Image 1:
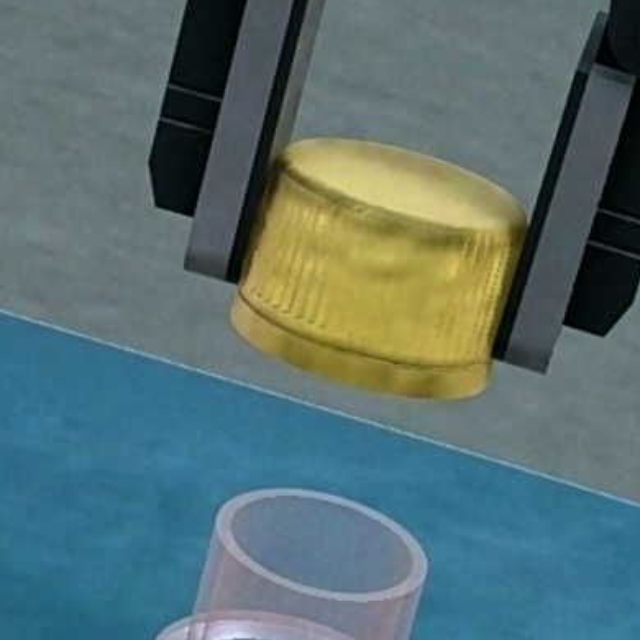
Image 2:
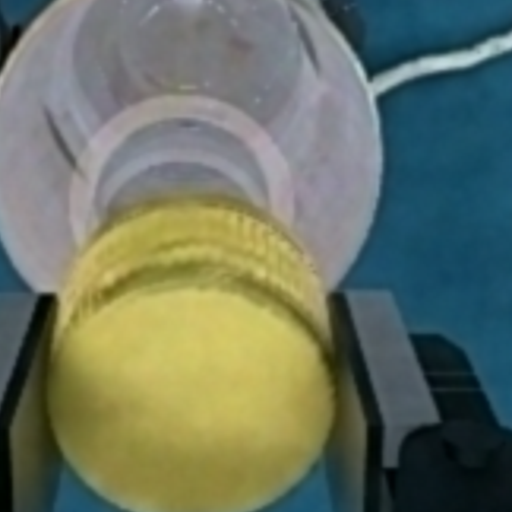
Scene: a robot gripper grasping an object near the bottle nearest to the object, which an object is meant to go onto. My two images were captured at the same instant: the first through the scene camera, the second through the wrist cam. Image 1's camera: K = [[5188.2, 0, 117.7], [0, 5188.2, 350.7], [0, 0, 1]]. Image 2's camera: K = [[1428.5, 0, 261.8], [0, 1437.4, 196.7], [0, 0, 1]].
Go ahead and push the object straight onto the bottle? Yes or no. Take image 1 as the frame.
No. Swing the object's back end 8 degrees nearer to the camera, pivoting on its leading end. Move the object 1.8 mm to the right and 2.0 mm nearer to the camera. Then guide it straight on.

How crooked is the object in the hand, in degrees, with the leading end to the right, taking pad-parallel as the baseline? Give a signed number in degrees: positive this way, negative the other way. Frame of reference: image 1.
0

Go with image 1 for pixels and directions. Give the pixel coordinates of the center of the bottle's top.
[322, 543]

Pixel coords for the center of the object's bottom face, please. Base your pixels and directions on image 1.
[359, 346]

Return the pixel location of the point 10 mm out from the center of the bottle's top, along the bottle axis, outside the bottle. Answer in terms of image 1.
[342, 469]

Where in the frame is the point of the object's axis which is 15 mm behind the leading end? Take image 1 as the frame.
[393, 224]

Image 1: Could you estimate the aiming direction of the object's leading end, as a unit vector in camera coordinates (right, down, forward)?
[-0.24, 0.92, 0.31]

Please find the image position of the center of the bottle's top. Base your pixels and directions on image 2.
[180, 243]

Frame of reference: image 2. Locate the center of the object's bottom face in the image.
[193, 316]

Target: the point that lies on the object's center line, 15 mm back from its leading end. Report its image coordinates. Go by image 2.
[192, 380]

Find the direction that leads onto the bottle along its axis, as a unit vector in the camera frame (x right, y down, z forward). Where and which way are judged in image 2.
[-0.03, -0.23, 0.97]

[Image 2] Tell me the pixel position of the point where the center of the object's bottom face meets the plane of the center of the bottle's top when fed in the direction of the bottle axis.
[195, 257]

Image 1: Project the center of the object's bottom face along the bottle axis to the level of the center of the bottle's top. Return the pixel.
[309, 531]

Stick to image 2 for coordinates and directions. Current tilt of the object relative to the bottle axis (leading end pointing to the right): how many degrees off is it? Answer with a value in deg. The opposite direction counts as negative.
-1
